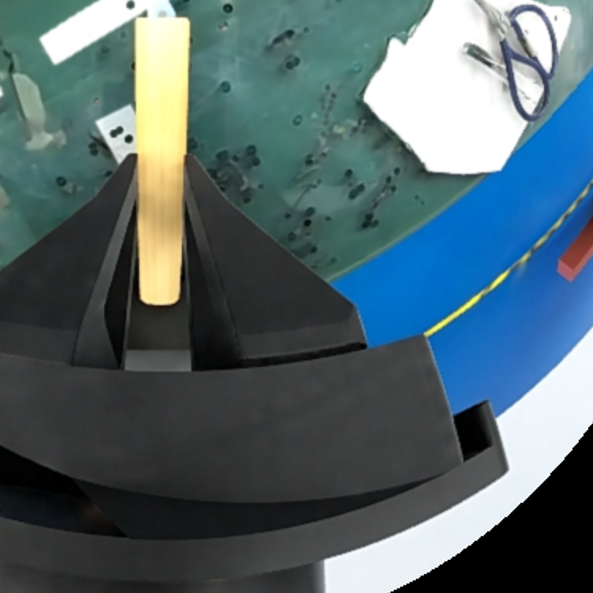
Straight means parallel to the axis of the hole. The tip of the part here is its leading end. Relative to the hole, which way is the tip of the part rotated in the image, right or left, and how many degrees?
Left, 2 degrees
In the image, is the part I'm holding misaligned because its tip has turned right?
No
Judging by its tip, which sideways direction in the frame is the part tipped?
Left
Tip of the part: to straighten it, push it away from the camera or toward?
Away
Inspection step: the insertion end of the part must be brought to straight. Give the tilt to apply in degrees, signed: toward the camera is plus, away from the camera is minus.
-16°
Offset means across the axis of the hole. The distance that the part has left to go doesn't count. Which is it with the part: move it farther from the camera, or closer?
Move it farther from the camera, 2.2 mm.
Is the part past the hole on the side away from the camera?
No
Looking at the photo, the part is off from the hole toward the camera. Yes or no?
Yes
